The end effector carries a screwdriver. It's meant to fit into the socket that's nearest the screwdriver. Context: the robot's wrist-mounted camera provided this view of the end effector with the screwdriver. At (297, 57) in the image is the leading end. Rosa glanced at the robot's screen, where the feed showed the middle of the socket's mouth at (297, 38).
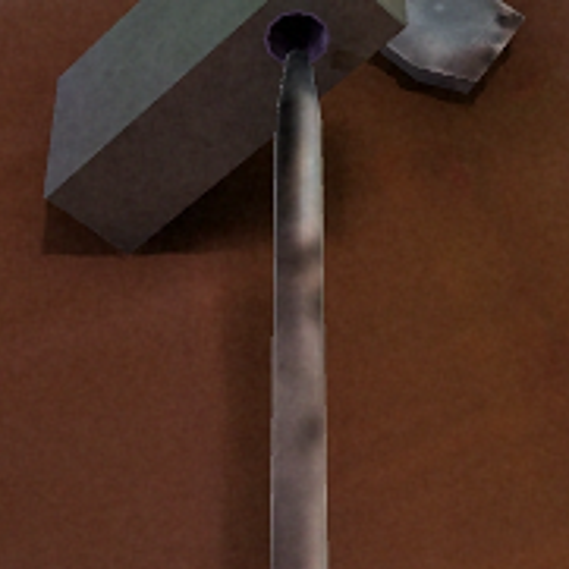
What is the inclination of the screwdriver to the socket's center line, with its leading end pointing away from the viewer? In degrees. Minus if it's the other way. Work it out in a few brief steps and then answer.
Leading end at (297, 57)
50 mm back along its center line: (308, 346)
If it were straight, that would be at (304, 321)
The difference has a component of 27.2 px away from the viewer
At about 6.05 px/mm, that's 27.2 / 6.05 = 4.5 mm
Its tail end leans asin(4.5 / 50) = 5° that way, so its leading end points toward the viewer
Answer: -5
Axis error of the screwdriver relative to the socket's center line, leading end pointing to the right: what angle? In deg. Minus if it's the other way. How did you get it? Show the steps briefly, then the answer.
Leading end at (297, 57)
50 mm back along its center line: (308, 346)
If it were straight, that would be at (304, 321)
The difference has a component of 2.9 px to the right
At about 8.58 px/mm, that's 2.9 / 8.58 = 0.3 mm
Its tail end leans asin(0.3 / 50) = 0° that way
Answer: 0
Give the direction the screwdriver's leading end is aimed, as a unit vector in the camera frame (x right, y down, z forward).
[-0.02, -0.84, 0.55]
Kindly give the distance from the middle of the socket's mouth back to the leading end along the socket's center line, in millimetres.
3.7 mm
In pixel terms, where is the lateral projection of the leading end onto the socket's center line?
(297, 55)
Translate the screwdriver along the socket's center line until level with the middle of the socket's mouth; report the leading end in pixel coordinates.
(297, 41)
